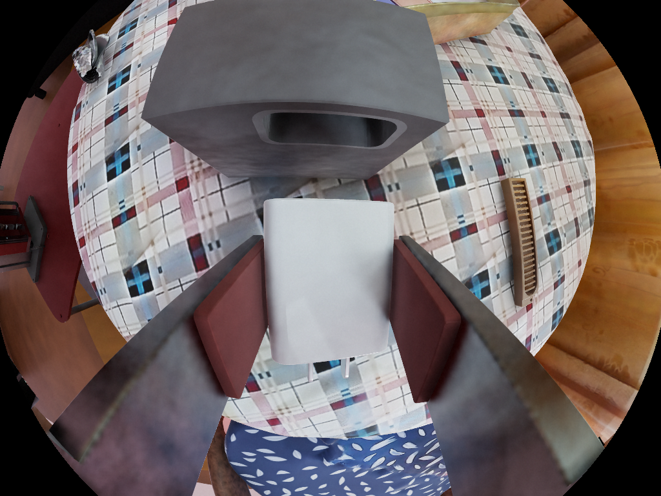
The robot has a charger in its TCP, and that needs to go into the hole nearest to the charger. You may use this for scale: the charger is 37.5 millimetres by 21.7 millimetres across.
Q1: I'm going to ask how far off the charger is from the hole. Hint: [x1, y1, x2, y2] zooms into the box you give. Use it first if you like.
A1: [190, 60, 550, 420]
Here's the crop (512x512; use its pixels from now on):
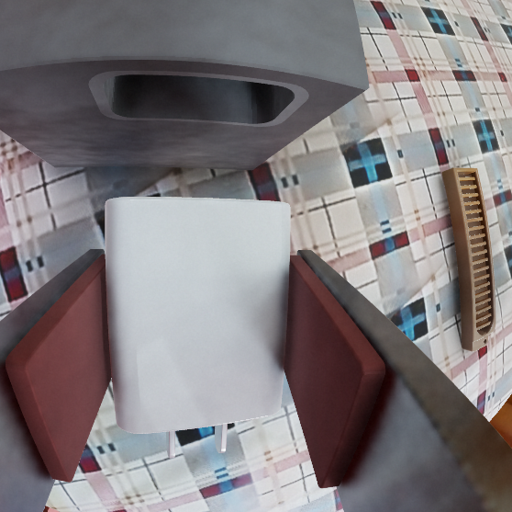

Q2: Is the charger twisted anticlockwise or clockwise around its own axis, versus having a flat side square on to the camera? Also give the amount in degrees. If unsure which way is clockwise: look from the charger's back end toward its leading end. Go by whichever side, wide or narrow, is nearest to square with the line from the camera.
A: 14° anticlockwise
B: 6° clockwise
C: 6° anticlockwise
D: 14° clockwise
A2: D

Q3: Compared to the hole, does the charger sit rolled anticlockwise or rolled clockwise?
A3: clockwise

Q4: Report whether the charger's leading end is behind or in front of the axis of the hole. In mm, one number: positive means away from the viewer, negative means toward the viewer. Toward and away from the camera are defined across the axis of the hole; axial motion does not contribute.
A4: +2.5

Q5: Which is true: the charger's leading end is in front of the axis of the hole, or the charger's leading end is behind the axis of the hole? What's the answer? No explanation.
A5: behind

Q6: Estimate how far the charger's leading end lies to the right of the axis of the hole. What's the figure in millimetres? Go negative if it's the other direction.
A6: 0.0

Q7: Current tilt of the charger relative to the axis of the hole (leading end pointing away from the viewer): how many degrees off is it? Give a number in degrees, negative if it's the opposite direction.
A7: -1

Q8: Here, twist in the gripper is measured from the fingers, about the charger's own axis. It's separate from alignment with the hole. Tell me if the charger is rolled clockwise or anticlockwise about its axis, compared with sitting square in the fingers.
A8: clockwise

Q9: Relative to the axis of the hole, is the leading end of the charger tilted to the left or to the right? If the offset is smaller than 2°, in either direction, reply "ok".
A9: ok
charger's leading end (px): (195, 203)
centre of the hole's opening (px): (197, 101)
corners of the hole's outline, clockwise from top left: (98, 75), (303, 89), (267, 125), (114, 118)
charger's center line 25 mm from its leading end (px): (195, 319)
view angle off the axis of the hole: 66°
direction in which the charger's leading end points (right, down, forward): [0.00, -1.00, -0.09]
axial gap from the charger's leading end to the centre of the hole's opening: 22.1 mm
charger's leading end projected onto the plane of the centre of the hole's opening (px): (197, 105)
